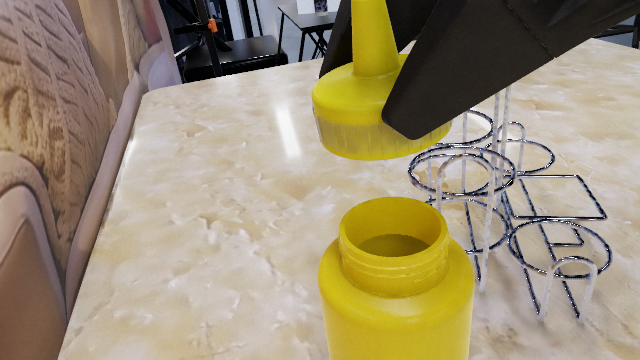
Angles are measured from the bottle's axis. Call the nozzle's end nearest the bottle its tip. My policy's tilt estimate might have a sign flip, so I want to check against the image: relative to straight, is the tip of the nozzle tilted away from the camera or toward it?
The tip is tilted away from the camera.
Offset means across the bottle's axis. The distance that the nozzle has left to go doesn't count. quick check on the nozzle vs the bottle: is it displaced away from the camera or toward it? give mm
away from the camera, 18 mm
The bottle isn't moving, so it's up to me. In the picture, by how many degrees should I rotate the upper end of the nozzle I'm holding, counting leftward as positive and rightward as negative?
-5°
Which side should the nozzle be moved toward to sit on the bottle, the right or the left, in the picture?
right
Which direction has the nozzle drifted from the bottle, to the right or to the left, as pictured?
It has drifted to the left.
